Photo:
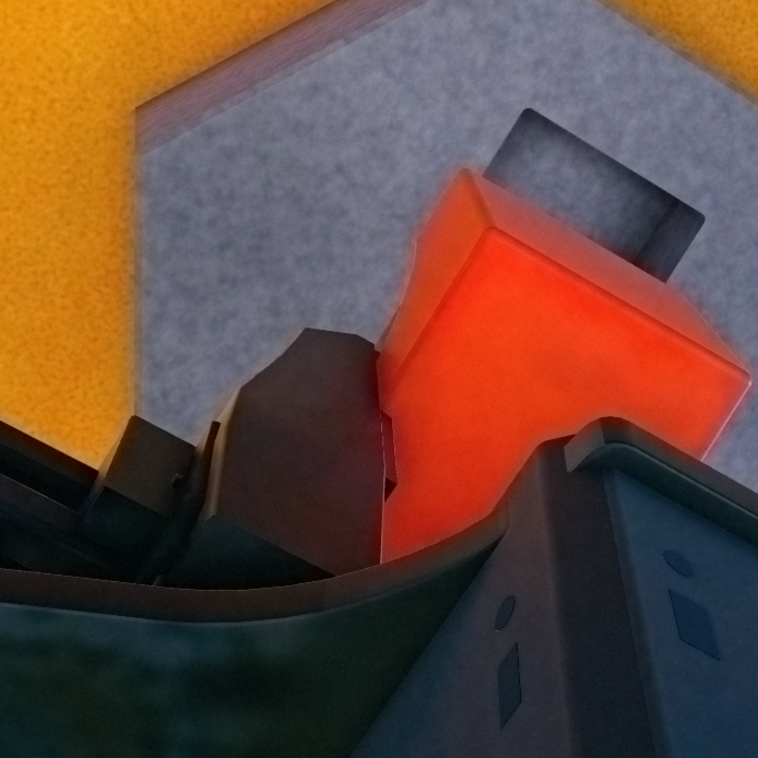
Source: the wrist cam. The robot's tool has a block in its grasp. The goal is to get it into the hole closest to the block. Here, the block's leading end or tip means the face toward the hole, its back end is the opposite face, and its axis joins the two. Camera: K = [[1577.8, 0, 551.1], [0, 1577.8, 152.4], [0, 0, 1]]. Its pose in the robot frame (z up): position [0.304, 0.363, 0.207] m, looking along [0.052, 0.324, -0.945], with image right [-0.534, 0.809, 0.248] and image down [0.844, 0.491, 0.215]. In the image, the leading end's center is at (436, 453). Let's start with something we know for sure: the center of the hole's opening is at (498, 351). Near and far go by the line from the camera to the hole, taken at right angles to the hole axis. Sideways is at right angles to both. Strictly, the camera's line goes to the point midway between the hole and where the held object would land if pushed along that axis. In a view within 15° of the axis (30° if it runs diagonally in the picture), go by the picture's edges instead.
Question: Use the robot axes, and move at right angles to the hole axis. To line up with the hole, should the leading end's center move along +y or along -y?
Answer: +y
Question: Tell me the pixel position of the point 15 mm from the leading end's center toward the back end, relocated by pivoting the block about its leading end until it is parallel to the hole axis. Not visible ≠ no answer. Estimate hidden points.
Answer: (463, 512)
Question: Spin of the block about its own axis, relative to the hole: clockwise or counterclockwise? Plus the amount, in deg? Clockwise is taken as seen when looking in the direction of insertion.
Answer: 1 degree counterclockwise
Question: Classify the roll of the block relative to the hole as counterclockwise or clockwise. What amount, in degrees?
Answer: 1 degree counterclockwise
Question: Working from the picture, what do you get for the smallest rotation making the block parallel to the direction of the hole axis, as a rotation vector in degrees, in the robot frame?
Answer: [-7, -1, 0]
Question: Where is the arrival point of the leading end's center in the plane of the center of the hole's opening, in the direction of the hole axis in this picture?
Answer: (392, 356)
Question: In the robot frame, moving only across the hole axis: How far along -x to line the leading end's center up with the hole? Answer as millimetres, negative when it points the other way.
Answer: +7.2
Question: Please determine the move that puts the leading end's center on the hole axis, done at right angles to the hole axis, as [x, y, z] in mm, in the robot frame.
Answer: [-7.2, 12.0, 0.0]
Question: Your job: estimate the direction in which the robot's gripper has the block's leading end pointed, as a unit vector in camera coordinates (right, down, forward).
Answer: [-0.14, -0.18, 0.97]
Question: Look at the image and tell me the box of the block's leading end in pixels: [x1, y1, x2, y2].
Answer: [184, 163, 686, 727]
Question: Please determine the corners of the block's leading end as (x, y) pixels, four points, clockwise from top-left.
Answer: (461, 163), (686, 294), (413, 727), (184, 614)
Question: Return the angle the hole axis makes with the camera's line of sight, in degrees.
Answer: 23
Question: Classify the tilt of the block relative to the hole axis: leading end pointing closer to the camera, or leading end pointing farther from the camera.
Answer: farther
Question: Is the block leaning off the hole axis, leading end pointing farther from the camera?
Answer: yes
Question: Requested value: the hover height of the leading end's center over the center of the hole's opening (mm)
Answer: 31.7
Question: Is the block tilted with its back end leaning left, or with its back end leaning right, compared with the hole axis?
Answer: left
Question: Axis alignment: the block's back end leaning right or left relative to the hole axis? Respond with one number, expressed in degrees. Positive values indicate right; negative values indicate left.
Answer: -4
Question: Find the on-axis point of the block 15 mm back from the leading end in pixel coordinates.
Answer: (447, 508)
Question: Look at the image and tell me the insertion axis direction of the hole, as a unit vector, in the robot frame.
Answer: [0.00, 0.00, -1.00]
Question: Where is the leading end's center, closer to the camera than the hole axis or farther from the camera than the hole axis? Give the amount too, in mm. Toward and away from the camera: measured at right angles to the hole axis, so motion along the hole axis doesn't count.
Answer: 6.7 mm closer
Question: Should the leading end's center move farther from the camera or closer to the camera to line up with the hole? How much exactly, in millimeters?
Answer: 6.7 mm farther
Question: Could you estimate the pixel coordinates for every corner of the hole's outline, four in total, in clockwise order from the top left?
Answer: (526, 105), (707, 217), (473, 583), (283, 490)
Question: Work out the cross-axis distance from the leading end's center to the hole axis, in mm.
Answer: 14.0
